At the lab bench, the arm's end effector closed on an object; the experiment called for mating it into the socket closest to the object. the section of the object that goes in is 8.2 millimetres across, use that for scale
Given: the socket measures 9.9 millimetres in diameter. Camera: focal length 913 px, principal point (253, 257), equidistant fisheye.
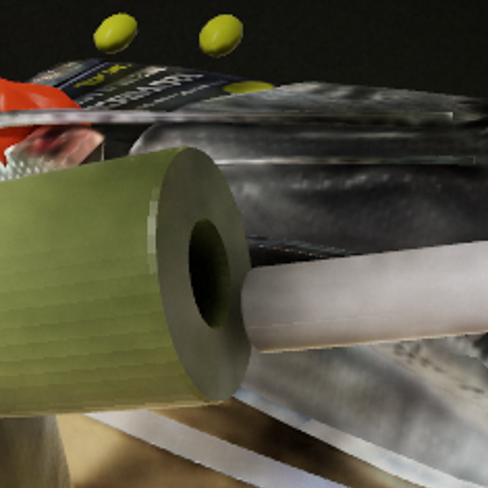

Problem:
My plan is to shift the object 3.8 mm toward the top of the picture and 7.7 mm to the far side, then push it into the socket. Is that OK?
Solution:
No. That move goes the wrong way. Move the object 3.8 mm toward the top of the picture and 7.7 mm to the near side. Then push it straight in.
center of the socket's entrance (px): (210, 273)
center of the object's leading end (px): (254, 310)
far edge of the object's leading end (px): (268, 308)
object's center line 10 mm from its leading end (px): (356, 300)
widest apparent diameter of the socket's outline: 112 px
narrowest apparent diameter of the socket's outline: 40 px
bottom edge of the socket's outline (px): (217, 329)
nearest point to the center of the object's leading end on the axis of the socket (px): (221, 272)
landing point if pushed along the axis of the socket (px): (244, 311)
